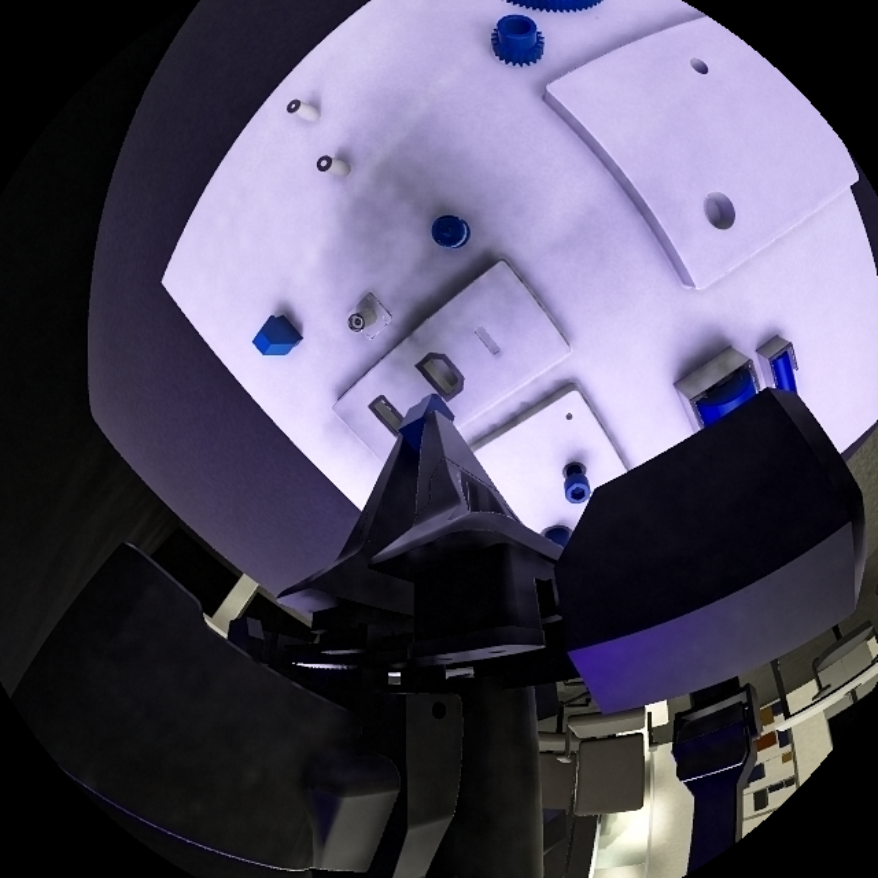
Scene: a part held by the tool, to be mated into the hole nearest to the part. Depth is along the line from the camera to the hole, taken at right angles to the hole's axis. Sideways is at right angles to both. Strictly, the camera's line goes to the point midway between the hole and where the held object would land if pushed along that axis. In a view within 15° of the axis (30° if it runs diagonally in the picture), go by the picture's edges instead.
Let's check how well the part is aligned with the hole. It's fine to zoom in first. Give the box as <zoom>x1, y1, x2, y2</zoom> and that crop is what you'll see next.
<zoom>370, 330, 510, 470</zoom>
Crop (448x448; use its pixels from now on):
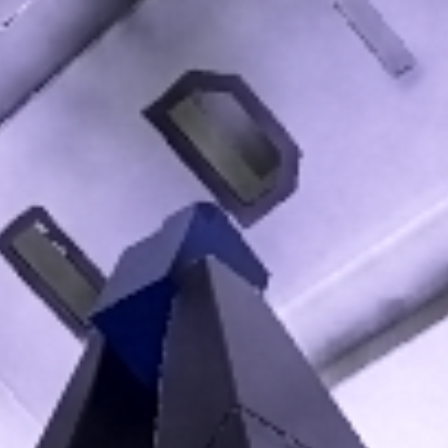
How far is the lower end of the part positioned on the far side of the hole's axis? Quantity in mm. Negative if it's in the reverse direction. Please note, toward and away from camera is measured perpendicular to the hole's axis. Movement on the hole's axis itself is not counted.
+9
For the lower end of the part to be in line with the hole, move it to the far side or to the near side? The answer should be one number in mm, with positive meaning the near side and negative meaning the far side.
+9
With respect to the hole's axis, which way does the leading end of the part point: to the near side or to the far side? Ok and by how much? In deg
Near side, 3°
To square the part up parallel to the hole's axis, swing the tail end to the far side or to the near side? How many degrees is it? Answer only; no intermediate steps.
Near side, 3°
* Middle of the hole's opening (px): [229, 142]
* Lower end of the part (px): [221, 252]
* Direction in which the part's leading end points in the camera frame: [0.19, -0.56, 0.81]
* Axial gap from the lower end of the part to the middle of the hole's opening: 15 mm
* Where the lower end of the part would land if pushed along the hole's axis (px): [242, 210]
